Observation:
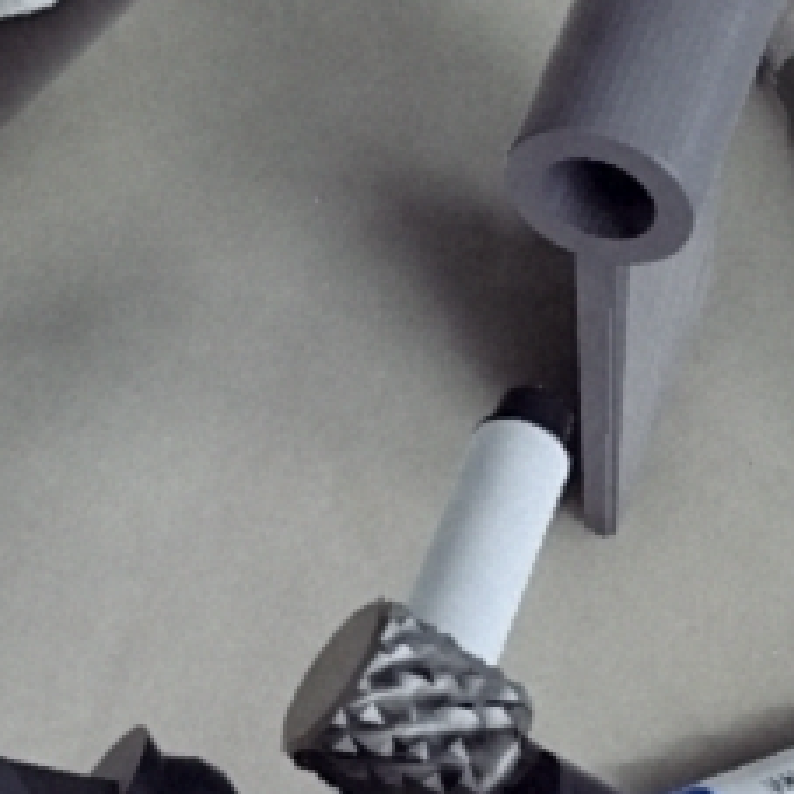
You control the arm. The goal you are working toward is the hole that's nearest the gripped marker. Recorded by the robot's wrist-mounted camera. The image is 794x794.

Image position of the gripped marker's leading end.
[536, 411]
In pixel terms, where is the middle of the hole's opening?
[597, 199]
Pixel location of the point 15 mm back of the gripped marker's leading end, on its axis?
[489, 532]
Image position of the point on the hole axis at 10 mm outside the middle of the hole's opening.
[566, 278]
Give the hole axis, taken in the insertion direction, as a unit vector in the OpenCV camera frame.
[0.33, -0.84, 0.43]
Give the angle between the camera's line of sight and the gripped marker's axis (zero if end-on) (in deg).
50 degrees
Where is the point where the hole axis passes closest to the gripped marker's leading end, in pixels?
[501, 439]
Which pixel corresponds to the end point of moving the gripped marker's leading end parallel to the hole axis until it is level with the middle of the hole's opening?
[632, 167]
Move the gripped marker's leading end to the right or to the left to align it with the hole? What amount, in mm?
left, 2.0 mm
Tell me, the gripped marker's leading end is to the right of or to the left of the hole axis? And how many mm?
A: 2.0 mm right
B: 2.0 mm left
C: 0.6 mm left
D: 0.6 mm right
A
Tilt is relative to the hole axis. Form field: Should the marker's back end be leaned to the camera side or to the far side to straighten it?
The back end should be leaned 9° to the far side.
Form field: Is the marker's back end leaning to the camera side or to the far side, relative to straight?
The back end leans 9° to the camera side.
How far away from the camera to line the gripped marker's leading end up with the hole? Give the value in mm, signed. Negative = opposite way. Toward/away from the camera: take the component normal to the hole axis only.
6.9
